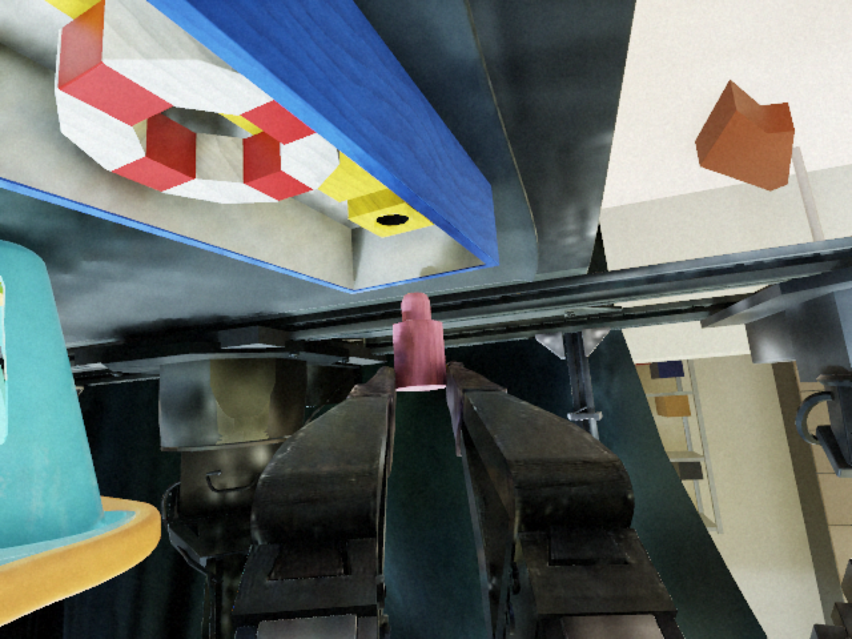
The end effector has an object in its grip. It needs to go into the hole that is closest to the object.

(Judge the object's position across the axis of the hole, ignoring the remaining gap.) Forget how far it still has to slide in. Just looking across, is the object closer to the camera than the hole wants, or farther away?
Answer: farther away
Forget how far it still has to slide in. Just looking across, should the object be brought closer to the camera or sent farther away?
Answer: closer
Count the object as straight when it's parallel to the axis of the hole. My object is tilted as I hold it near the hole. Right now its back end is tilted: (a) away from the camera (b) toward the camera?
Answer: b
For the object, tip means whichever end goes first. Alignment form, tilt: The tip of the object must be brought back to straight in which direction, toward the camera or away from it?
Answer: The tip must be brought back 4.4° toward the camera.
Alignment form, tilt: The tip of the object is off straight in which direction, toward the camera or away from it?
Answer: The tip is off straight by 4.4° away from the camera.
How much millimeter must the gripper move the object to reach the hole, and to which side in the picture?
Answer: 6.0 mm to the left
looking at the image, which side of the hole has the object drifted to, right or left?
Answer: right
